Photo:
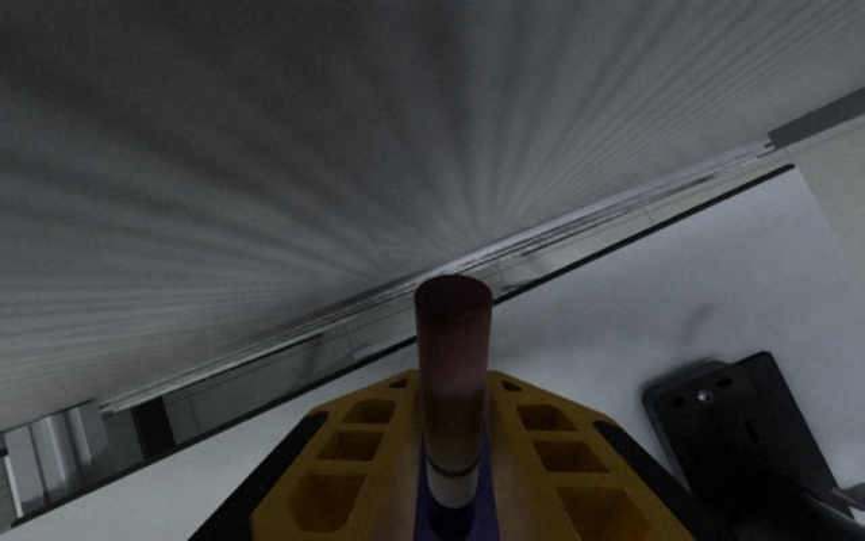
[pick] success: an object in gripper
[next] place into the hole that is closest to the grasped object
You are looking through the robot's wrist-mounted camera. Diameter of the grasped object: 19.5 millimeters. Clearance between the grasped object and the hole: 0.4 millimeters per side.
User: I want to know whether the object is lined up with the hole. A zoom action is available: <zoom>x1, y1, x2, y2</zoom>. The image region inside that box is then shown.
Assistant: <zoom>320, 281, 580, 541</zoom>
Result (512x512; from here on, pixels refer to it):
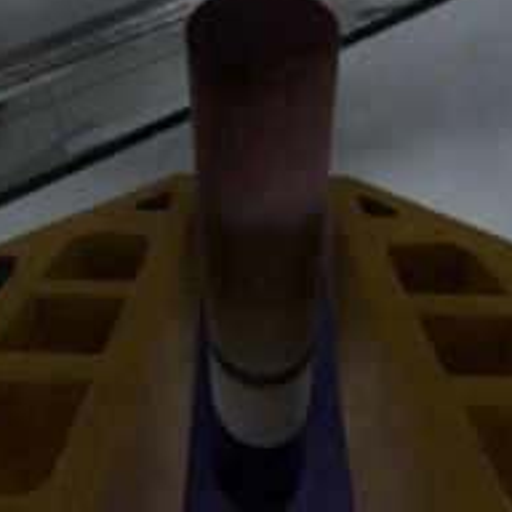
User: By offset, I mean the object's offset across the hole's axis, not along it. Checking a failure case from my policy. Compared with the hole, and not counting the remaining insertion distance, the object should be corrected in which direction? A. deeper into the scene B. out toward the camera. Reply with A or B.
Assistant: B
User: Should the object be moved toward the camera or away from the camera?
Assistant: toward the camera
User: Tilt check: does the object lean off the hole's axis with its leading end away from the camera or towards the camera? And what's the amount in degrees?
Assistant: 2.2 degrees away
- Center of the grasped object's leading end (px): (260, 388)
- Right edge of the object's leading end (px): (309, 402)
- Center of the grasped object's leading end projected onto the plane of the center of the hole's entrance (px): (253, 439)
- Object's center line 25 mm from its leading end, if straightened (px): (272, 313)
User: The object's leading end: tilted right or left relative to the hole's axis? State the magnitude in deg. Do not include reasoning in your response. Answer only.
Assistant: 4.4 degrees right
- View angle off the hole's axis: 22.1 degrees
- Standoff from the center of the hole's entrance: 20.5 mm
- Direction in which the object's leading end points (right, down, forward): [0.03, 0.89, 0.46]
